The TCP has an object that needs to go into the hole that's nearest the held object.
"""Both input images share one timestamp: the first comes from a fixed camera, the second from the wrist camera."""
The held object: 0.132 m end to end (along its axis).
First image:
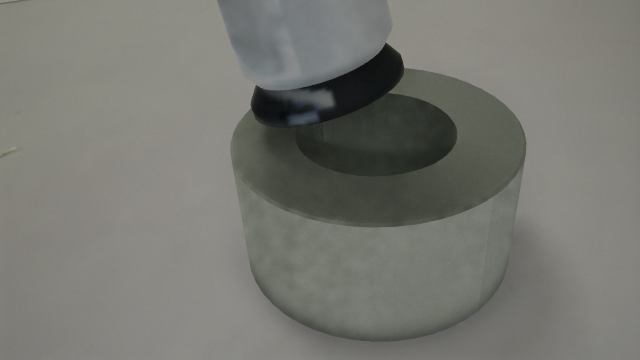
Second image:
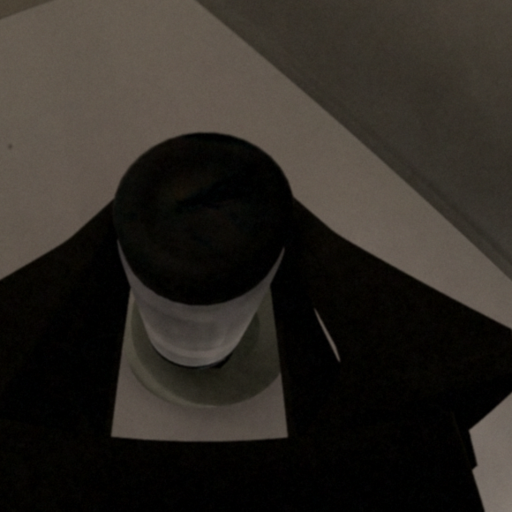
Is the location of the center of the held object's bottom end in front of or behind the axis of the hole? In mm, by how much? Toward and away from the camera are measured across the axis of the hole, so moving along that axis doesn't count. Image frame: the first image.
4 mm behind
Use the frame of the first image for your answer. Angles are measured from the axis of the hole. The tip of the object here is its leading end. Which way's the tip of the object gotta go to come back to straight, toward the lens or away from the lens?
Away
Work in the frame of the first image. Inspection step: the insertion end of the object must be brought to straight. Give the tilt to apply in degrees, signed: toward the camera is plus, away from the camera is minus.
-6°
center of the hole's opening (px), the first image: (375,130)
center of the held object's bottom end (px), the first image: (327,89)
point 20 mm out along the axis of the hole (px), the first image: (374,66)
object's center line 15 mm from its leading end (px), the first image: (311,38)
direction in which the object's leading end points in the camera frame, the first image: [0.30, 0.83, 0.47]
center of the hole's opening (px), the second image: (215,325)
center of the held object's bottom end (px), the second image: (194,324)
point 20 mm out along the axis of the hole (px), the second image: (228,317)
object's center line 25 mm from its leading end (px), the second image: (193,314)
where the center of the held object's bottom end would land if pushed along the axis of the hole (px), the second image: (189,329)
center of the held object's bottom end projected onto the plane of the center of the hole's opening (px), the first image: (329,124)
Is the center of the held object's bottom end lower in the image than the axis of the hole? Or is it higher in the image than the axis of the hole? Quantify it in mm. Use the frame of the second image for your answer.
3 mm lower
